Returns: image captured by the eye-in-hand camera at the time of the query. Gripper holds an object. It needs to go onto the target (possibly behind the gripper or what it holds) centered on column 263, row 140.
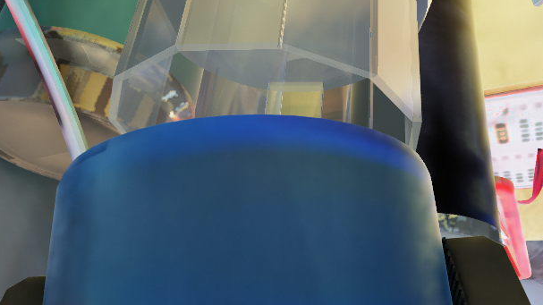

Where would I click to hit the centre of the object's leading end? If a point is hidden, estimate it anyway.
(249, 198)

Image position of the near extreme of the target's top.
(277, 43)

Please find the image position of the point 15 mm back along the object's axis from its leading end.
(252, 283)

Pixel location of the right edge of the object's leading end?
(416, 195)

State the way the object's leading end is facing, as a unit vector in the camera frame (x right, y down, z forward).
[-0.06, -0.90, 0.43]

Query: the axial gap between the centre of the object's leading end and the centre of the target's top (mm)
10.3 mm

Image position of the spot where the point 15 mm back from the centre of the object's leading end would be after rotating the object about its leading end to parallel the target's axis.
(238, 282)

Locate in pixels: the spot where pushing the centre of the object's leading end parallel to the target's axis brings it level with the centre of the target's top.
(256, 147)

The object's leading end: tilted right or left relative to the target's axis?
Left

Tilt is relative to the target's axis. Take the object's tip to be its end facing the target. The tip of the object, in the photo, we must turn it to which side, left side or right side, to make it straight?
right

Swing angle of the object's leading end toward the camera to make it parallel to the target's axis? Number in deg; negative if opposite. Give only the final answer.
-1

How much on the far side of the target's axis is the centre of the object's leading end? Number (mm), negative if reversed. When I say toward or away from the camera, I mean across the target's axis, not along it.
3.2

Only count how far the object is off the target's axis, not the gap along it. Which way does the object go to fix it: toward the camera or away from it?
Toward the camera, 3.2 mm.
